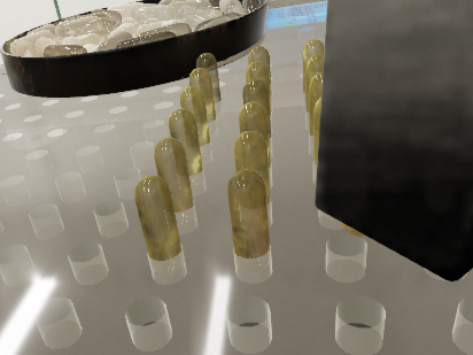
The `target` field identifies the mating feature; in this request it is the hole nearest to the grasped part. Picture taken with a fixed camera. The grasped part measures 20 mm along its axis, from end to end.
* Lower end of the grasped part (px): (354, 229)
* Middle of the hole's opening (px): (346, 244)
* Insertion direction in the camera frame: [0.16, 0.83, 0.54]
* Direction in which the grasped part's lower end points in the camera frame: [-0.09, 0.61, 0.79]
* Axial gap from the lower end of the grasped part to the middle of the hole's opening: 4 mm
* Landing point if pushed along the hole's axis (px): (352, 249)
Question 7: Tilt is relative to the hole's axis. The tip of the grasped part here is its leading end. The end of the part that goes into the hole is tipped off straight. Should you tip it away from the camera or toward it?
toward
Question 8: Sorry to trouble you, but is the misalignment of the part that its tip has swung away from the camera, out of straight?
Yes
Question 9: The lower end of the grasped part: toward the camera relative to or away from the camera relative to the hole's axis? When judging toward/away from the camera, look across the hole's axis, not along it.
Toward
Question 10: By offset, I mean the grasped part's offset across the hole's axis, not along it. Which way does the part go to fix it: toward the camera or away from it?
Away from the camera, 1 mm.
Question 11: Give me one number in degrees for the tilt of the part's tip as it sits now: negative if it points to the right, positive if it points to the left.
+19.1°
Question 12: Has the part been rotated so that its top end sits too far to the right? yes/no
yes
